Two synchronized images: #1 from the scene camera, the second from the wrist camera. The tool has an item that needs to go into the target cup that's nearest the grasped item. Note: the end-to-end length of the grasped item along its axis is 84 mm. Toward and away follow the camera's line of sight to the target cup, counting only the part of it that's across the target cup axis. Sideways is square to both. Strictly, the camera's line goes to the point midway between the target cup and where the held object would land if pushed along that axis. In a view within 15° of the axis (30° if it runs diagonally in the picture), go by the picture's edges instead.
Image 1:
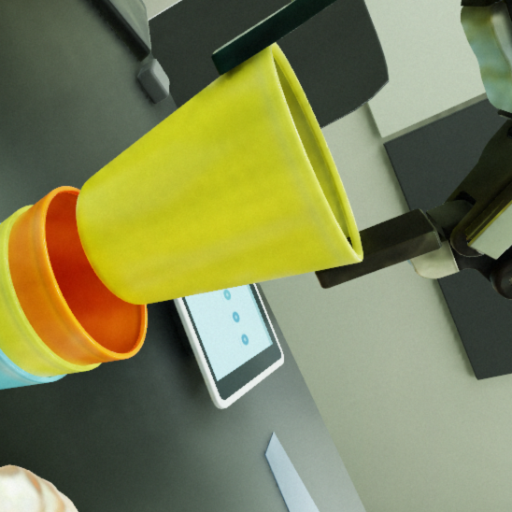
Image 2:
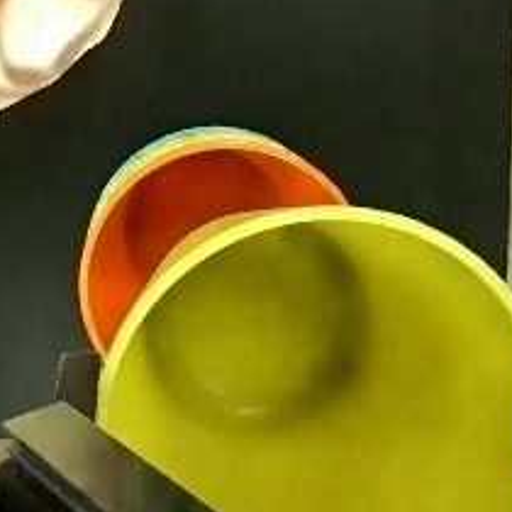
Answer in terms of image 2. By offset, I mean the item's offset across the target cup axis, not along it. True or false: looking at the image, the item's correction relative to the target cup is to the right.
False

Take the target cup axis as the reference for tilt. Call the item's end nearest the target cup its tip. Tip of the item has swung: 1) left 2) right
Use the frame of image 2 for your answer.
1

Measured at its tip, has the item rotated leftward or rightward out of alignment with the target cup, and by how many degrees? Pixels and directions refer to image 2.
Leftward, 2°

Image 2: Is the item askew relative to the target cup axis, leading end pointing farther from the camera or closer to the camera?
Farther

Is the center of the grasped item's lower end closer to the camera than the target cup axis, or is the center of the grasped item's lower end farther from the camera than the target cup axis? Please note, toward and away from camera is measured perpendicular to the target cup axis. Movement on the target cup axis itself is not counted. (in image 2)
Farther

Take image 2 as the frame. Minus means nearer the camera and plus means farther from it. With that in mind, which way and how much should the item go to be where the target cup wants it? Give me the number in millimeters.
-8.4 mm
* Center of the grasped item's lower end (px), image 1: (112, 244)
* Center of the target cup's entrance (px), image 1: (101, 269)
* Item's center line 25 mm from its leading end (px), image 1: (163, 220)
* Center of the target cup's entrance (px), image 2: (225, 287)
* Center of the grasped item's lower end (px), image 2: (252, 319)
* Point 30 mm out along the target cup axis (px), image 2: (238, 321)
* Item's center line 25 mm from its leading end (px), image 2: (268, 344)
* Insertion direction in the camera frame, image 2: [-0.01, -0.22, 0.98]
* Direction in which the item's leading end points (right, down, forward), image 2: [-0.03, -0.15, 0.99]
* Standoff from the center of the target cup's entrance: 7.7 mm
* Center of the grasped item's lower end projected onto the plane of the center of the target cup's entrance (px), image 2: (249, 310)
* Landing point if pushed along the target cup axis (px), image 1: (97, 250)

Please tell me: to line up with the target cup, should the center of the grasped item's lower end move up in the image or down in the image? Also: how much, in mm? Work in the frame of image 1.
8.0 mm down
